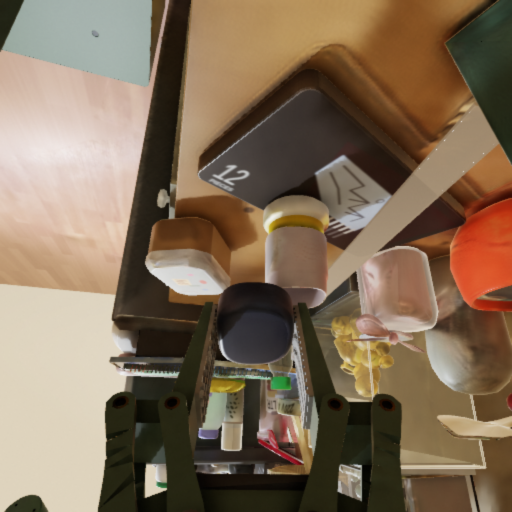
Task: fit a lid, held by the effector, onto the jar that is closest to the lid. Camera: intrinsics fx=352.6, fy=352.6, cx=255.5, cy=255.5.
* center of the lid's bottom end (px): (255, 315)
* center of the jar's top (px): (296, 299)
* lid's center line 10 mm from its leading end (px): (255, 329)
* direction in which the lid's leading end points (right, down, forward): [-0.01, -0.68, 0.73]
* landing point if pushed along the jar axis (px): (256, 287)
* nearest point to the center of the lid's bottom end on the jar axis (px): (296, 324)
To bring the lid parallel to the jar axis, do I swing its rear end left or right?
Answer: left
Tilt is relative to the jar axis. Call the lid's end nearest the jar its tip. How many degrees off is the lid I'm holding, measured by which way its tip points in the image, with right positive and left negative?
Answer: -3°
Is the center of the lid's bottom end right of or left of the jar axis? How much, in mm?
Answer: 26.1 mm left
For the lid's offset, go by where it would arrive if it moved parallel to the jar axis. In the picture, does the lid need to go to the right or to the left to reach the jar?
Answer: It needs to go to the right.
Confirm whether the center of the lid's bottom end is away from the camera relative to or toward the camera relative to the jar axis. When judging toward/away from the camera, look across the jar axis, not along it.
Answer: toward
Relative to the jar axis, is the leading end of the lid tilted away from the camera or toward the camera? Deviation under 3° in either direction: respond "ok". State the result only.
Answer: away
